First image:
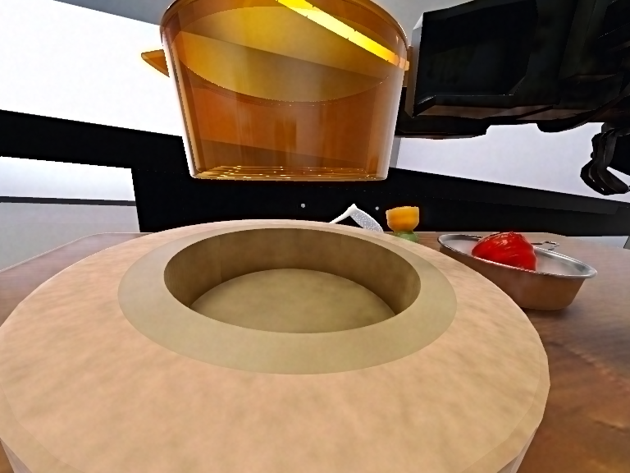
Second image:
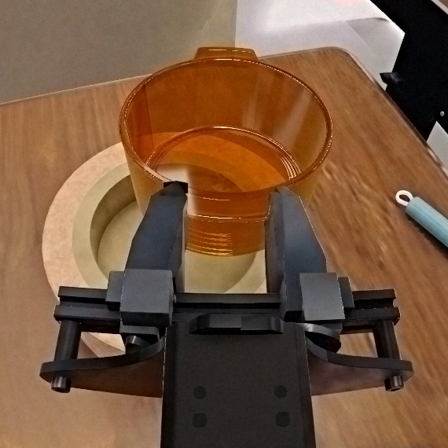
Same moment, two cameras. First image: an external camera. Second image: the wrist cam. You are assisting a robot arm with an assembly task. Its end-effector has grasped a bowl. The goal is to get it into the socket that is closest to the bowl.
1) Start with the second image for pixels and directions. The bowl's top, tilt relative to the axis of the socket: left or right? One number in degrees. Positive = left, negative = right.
1
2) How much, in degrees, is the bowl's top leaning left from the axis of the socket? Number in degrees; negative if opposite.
1
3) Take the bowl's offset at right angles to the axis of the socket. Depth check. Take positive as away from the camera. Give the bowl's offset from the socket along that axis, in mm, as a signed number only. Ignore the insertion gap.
+6.3
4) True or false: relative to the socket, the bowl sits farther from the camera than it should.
True
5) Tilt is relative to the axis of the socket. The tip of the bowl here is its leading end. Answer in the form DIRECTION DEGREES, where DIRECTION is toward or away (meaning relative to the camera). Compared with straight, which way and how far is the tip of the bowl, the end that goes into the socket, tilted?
toward 4
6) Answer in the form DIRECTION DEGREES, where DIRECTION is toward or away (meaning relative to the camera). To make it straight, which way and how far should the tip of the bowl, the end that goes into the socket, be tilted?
away 4
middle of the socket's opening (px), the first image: (298, 255)
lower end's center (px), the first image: (292, 177)
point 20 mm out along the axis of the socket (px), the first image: (302, 201)
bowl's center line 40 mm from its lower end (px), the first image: (291, 70)
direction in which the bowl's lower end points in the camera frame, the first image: [-0.01, 0.96, 0.28]
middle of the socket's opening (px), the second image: (174, 228)
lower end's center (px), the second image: (222, 184)
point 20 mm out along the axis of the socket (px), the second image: (173, 204)
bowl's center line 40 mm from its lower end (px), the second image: (226, 115)
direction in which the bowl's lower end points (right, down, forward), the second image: [-0.05, 0.73, 0.68]
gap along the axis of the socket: 27.1 mm
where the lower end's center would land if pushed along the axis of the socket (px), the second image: (219, 218)
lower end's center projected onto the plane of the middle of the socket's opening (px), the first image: (290, 237)
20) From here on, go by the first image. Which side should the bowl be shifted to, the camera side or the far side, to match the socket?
The camera side, 22.7 mm.
